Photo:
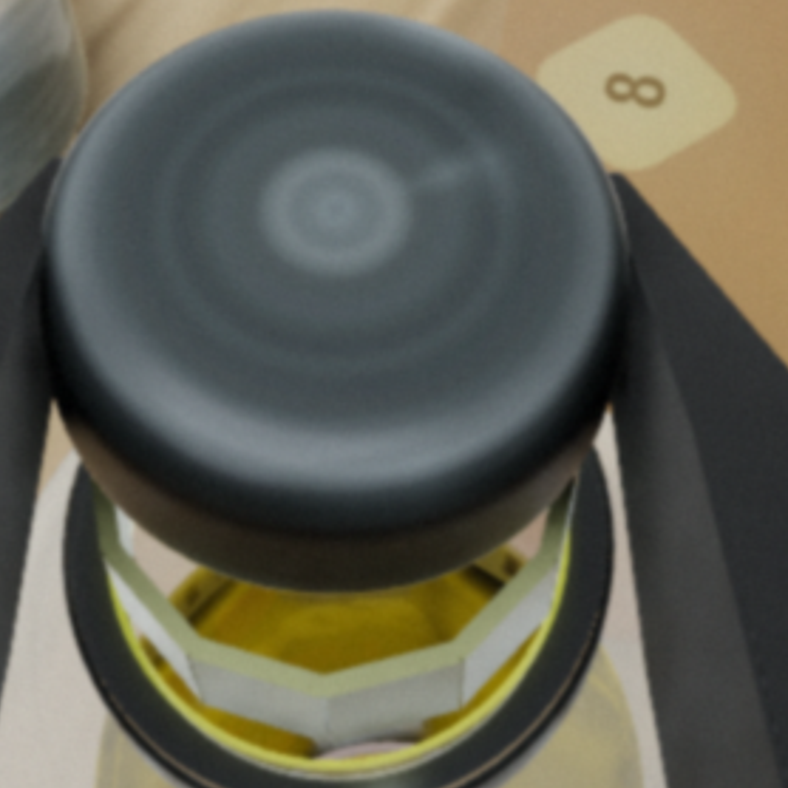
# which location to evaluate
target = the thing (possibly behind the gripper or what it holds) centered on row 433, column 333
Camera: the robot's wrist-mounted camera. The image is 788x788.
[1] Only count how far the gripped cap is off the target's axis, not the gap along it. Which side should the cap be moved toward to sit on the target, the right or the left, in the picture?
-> left

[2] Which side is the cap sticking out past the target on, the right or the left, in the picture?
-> right

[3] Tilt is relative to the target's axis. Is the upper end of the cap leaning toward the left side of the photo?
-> No

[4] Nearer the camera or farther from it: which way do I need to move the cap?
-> Nearer the camera.
